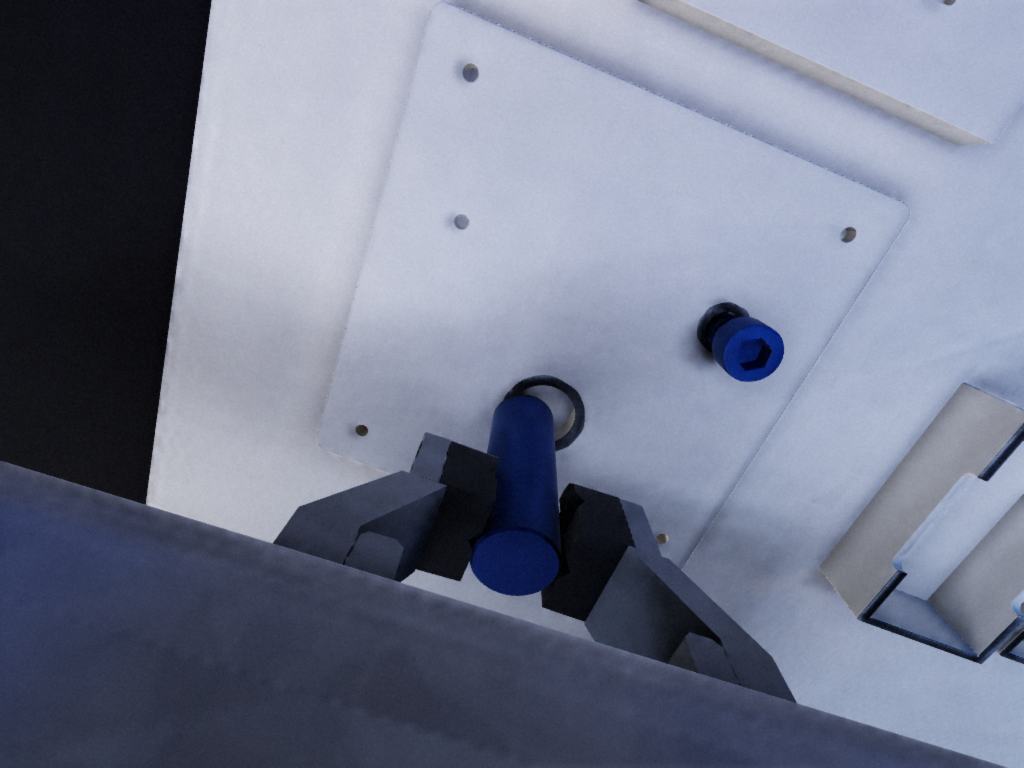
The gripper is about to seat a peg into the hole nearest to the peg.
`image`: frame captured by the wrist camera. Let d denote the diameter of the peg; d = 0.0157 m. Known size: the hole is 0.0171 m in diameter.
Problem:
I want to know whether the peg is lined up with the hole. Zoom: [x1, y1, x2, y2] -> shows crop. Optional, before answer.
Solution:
[390, 330, 650, 590]
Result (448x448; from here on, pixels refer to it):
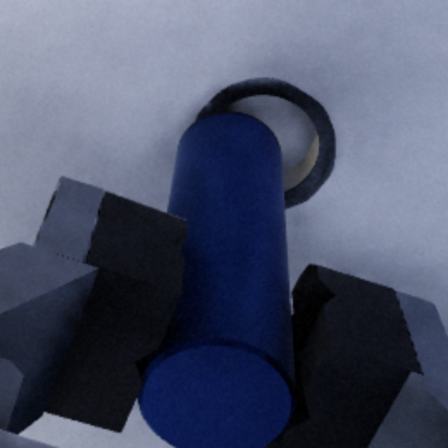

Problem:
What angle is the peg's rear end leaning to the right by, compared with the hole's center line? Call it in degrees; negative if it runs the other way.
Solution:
1

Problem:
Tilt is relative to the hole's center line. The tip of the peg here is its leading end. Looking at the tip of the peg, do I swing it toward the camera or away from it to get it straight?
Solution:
Away

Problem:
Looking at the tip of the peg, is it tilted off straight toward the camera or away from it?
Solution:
Toward

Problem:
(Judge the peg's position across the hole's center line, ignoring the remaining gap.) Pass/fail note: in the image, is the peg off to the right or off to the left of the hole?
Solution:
Off to the left

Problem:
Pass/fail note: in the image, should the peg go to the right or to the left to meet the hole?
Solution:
To the right
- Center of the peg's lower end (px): (229, 156)
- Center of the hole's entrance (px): (262, 147)
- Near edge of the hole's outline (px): (265, 94)
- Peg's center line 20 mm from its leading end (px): (225, 233)
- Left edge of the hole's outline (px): (206, 145)
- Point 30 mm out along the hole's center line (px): (263, 251)
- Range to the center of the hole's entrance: 13.4 cm
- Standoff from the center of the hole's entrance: 4 mm
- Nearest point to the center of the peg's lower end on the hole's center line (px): (263, 157)
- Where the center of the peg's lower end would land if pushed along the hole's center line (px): (229, 146)
